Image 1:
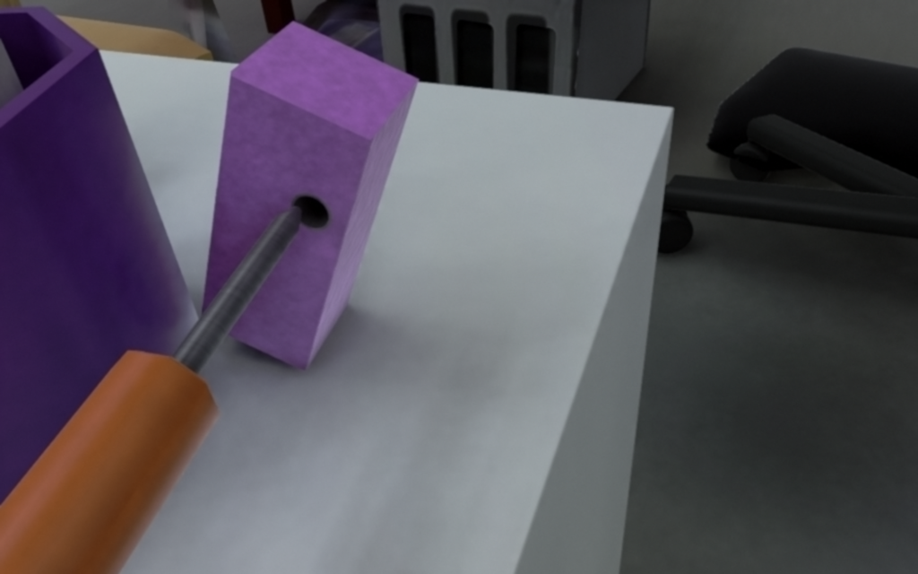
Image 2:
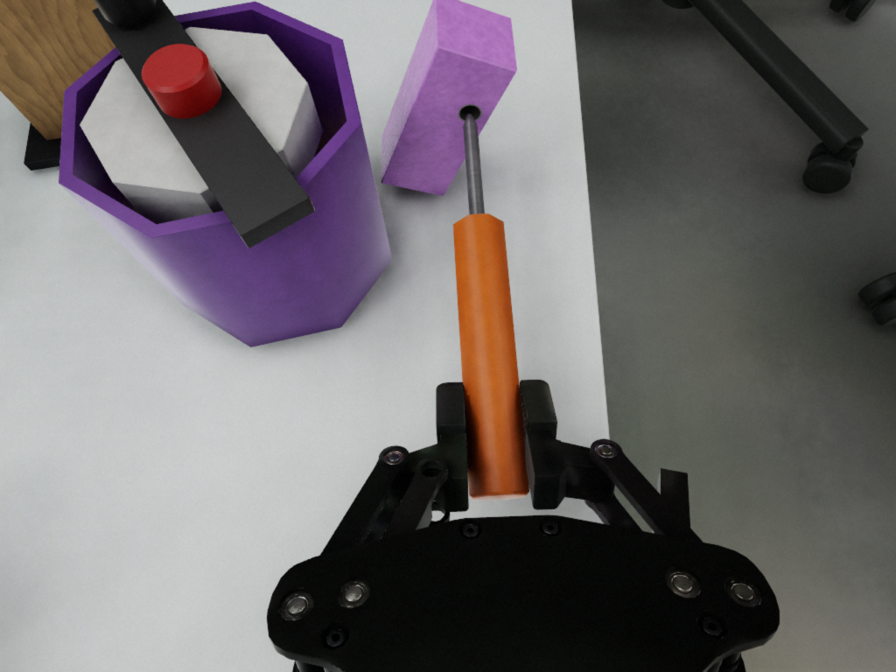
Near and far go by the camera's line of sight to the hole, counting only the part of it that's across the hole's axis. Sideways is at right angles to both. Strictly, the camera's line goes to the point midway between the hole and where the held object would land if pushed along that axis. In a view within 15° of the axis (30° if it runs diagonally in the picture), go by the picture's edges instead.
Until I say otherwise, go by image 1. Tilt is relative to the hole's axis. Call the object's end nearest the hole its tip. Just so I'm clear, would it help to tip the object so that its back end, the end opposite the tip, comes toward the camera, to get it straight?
Yes
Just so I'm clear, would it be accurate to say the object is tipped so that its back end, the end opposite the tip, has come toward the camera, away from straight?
No
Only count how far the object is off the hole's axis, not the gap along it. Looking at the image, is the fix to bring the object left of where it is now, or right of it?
The fix is to bring it right.
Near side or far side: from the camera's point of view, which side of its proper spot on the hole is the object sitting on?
Near side
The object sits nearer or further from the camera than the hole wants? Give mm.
Nearer, 2.0 mm.
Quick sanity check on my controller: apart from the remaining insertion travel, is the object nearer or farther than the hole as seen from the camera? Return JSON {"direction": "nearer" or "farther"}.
{"direction": "nearer"}
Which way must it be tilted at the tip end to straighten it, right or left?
right
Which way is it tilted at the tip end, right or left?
left
